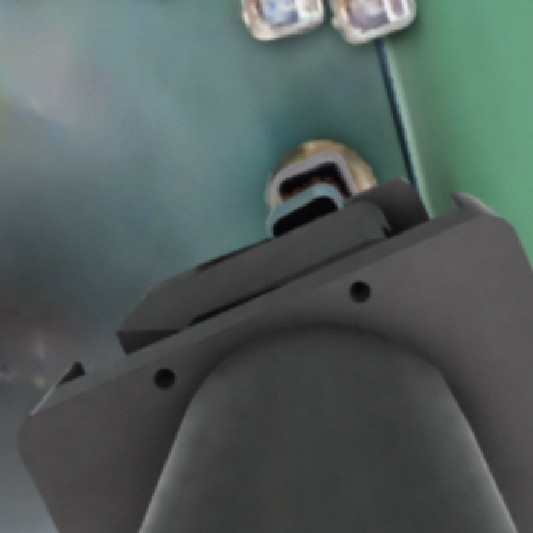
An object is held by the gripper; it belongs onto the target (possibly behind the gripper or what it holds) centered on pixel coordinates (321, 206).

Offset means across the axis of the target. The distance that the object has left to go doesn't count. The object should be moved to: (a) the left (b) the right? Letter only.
b

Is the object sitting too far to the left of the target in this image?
Yes

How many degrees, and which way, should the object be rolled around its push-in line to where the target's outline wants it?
6° clockwise.

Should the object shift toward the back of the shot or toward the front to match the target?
Toward the front

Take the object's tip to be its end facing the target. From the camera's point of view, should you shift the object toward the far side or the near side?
The near side
